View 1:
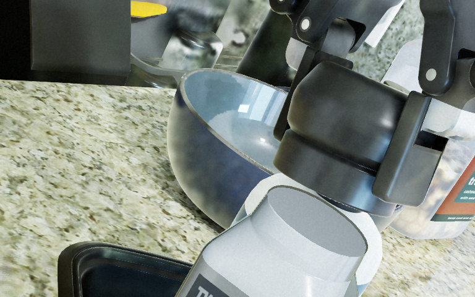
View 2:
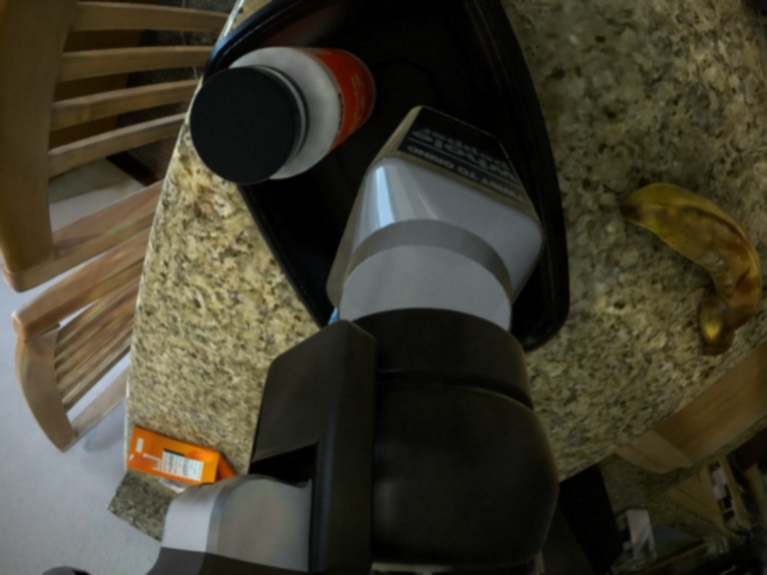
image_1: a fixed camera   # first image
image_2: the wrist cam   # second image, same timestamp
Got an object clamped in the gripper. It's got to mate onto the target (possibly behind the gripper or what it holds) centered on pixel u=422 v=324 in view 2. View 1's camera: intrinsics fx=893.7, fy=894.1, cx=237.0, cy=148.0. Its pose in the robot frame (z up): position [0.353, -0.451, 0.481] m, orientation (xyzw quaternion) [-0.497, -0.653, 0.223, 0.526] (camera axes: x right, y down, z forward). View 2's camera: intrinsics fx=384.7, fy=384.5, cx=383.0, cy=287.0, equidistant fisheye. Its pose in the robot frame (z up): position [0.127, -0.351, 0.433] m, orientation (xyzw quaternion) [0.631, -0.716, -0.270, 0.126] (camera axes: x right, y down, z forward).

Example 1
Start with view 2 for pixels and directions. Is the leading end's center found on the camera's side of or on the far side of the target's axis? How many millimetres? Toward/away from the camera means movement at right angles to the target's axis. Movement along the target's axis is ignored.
far side, 6 mm
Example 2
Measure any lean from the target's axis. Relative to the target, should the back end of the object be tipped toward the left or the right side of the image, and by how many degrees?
Toward the left side, 6 degrees
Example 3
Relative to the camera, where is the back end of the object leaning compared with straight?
Away from the camera
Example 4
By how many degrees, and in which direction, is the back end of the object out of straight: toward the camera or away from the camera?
13°, away from the camera
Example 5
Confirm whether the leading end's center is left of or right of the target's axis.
right
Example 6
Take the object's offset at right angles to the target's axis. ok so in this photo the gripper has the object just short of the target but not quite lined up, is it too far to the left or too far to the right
too far to the right
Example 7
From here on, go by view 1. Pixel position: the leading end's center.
(331, 189)
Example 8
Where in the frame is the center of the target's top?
(318, 219)
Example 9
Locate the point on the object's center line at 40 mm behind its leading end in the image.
(376, 88)
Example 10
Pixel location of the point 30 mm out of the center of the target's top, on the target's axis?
(360, 151)
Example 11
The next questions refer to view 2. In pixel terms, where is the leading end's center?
(420, 373)
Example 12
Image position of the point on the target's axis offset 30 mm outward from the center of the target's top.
(408, 428)
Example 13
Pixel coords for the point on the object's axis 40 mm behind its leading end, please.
(415, 556)
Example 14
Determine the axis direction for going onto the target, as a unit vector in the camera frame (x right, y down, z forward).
[0.16, -0.55, 0.82]
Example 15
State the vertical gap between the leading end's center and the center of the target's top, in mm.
10 mm
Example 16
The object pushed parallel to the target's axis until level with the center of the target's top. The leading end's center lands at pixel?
(424, 343)
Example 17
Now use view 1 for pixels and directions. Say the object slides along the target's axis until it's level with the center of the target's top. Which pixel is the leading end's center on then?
(317, 211)
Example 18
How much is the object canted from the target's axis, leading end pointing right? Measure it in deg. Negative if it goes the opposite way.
+8
